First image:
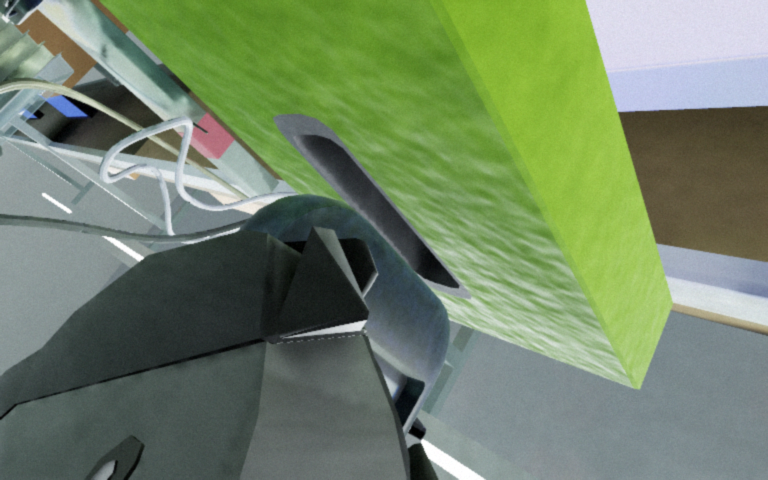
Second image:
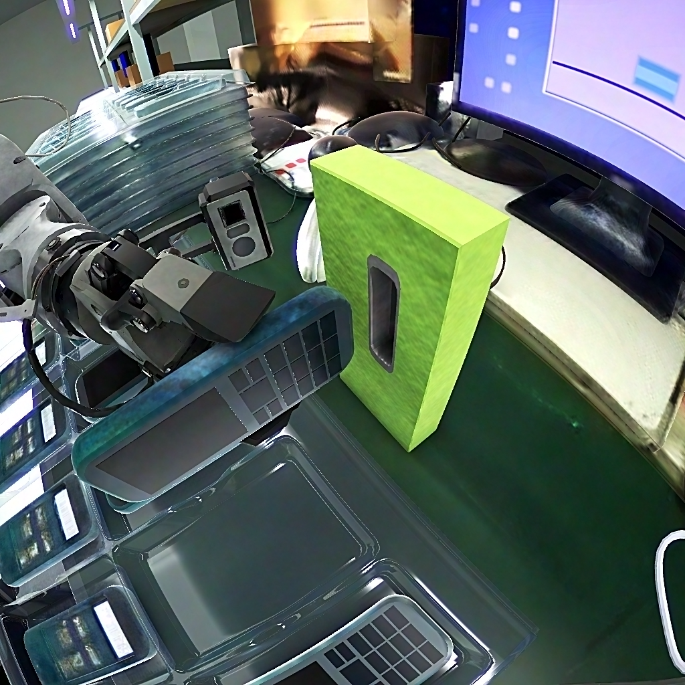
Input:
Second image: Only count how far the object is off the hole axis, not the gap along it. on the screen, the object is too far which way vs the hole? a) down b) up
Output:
b
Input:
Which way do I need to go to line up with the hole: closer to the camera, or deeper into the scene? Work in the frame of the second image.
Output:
Closer to the camera.
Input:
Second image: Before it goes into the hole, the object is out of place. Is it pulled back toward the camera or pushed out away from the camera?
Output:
Pushed out
